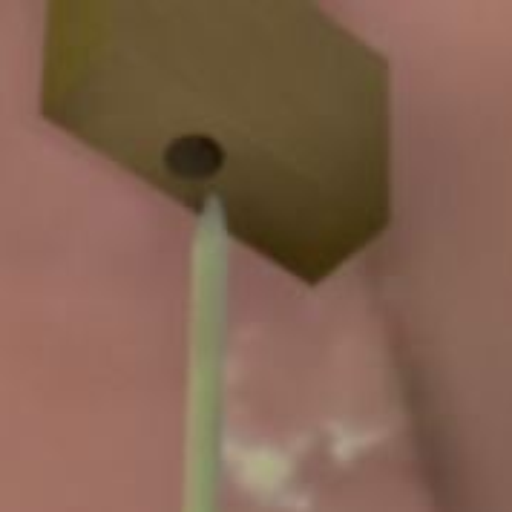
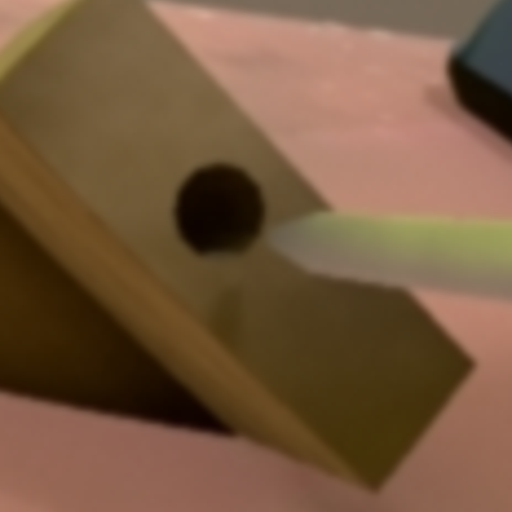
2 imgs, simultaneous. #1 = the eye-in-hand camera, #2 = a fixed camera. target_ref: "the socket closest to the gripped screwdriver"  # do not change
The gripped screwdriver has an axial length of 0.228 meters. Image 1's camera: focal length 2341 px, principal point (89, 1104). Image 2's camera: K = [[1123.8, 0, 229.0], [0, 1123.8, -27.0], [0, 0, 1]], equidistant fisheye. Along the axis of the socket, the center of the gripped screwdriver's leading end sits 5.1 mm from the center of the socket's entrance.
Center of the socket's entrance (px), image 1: (194, 157)
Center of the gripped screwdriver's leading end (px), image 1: (212, 199)
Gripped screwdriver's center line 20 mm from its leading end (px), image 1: (208, 329)
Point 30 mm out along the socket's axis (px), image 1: (186, 348)
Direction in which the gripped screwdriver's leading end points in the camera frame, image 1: [0.05, -0.93, 0.38]
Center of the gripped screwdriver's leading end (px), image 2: (277, 237)
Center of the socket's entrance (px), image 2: (220, 211)
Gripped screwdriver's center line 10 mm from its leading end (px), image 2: (345, 245)
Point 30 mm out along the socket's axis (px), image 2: (447, 211)
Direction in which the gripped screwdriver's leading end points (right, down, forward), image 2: [-0.39, 0.16, 0.91]
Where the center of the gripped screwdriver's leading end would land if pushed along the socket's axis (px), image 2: (248, 235)
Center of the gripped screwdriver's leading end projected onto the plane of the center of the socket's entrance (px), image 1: (213, 167)

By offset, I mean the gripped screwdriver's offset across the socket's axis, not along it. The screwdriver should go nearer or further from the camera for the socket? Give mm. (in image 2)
Nearer, 2.4 mm.

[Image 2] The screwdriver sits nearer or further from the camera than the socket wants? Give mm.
Further, 2.4 mm.
